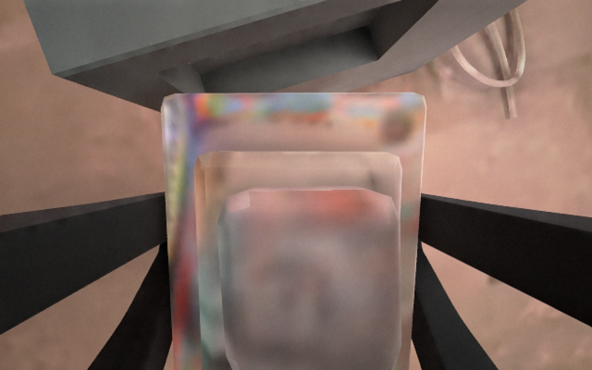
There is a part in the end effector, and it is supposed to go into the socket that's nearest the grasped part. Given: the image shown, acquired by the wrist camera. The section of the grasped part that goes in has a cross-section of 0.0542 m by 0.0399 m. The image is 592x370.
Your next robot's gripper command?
Swing the part's tail end 16° right, pivoting on its leading end. Move the part 4.3 mm right and 3.7 mm to the near side. Then push it straight in.

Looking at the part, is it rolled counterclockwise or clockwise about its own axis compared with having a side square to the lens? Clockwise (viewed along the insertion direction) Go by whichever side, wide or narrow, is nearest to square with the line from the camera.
Clockwise
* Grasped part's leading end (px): (292, 106)
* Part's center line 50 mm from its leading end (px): (296, 284)
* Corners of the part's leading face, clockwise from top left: (159, 92), (427, 89), (369, 114), (211, 116)
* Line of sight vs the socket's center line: 75°
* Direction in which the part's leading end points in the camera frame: [-0.02, -0.99, -0.12]
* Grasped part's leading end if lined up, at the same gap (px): (308, 99)
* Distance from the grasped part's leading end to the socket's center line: 5.7 mm
